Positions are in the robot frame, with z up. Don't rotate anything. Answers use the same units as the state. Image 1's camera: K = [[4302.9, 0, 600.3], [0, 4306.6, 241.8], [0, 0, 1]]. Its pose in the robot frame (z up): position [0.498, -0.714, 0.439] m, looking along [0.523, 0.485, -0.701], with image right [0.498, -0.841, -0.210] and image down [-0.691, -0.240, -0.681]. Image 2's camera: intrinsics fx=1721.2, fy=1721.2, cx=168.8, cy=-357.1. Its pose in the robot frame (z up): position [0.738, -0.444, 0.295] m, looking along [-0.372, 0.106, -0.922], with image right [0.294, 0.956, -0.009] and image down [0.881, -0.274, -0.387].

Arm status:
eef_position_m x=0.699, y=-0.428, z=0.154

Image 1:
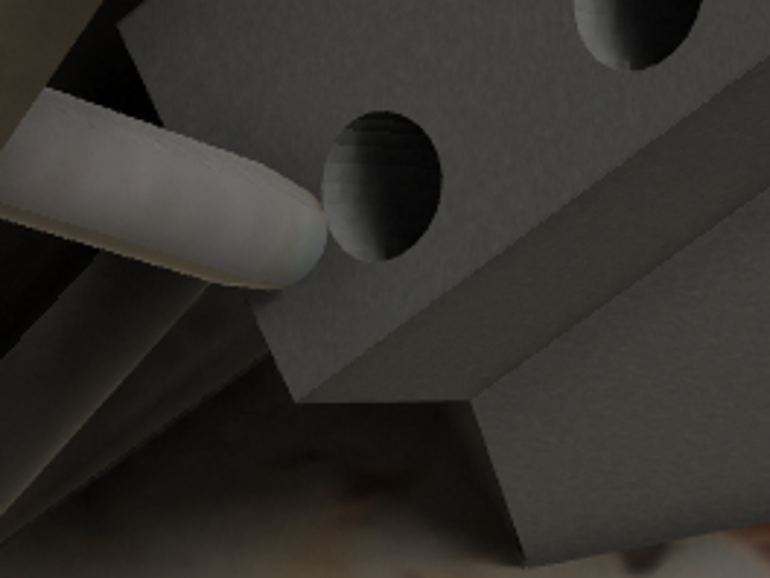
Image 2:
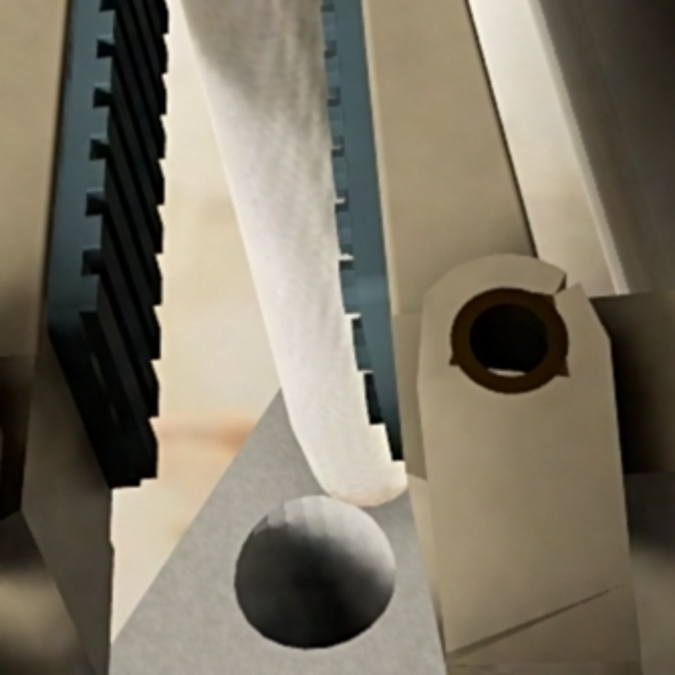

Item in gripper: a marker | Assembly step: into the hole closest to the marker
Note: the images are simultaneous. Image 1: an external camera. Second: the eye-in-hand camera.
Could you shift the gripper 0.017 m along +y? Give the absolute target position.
x=0.699, y=-0.411, z=0.154
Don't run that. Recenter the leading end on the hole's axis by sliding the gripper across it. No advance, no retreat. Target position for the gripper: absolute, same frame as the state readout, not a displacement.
x=0.705, y=-0.437, z=0.161
